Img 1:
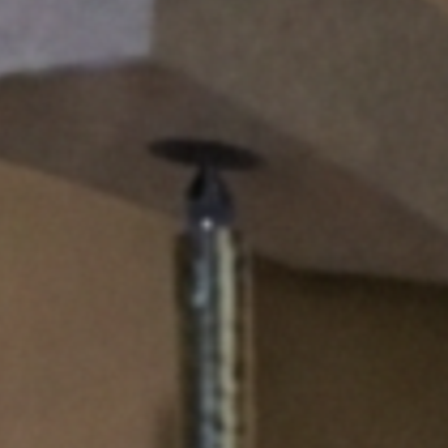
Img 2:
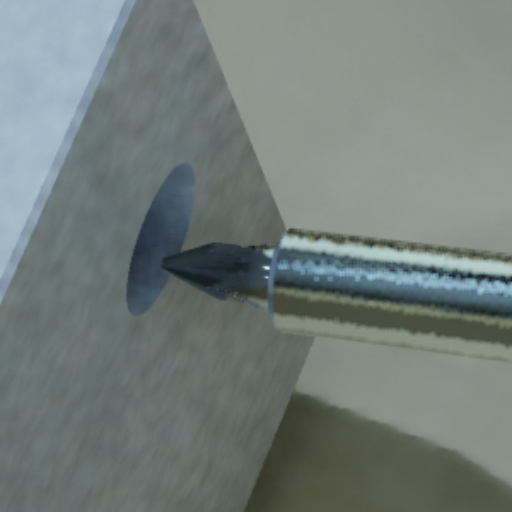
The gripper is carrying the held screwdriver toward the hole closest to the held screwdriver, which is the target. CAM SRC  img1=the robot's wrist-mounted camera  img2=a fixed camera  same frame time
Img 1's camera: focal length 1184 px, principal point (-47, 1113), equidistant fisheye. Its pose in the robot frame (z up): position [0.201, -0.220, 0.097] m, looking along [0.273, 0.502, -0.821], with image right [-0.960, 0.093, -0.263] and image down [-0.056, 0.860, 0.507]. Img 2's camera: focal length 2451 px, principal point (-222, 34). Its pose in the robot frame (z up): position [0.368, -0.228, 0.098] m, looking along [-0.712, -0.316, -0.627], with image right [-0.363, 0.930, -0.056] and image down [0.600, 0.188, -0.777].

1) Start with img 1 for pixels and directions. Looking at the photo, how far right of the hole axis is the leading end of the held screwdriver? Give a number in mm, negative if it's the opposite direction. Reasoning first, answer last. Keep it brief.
Leading end at (207, 162), hole at (206, 155)
Gap along the axis ≈ 0.3 mm
Pushed straight in, it lands at (207, 160)
Its miss has a component of 1.8 px right
Scale that way ≈ 8.16 px/mm
Offset = 1.8 / 8.16 = 0.2 mm
Answer: 0.2

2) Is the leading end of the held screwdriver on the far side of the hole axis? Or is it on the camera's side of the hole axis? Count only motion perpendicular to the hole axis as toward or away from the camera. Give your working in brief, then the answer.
Img 1: leading end at (207, 162), hole at (206, 155)
Img 2: leading end at (163, 264), hole at (161, 239)
Let g be the gap along the axis, d the offset away from img 1's camera, and s the offset to the right in img 1
s ≈ 0.2 mm
In img 1 it looks 1.1 mm out along the axis: 0.97 g + 0.25 d = 1.1
In img 2 it looks 2.1 mm across the axis (down is positive): 0.76 d - 0.65 s = 2.1
Solving: g = 0.4 mm, d = 2.9 mm
Answer: Far side

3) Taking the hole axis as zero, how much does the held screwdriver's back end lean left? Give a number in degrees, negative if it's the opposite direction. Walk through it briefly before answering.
Leading end at (207, 162)
30 mm back along its center line: (214, 375)
If it were straight, that would be at (184, 378)
The difference has a component of 28.8 px right
At about 8.09 px/mm, that's 28.8 / 8.09 = 3.6 mm
Its back end leans asin(3.6 / 30) = 7° that way, so its leading end points left
Answer: -7

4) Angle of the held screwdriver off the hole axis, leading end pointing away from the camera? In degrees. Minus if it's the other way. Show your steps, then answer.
If it were straight, the held screwdriver would be seen about 76° from end-on
It's seen about 66° from end-on
Its back end leans 76 - 66 = 10° towards the camera, so its leading end points away from the camera
Answer: 10
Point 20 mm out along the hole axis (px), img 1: (191, 300)
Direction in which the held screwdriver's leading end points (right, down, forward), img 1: [-0.01, -0.93, -0.37]
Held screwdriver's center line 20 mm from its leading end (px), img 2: (380, 291)
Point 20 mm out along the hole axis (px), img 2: (370, 314)
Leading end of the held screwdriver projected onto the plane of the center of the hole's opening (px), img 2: (159, 263)

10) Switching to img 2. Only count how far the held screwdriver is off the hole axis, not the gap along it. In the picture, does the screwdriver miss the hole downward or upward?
It misses downward in the picture.

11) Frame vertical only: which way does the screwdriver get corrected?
Toward the top
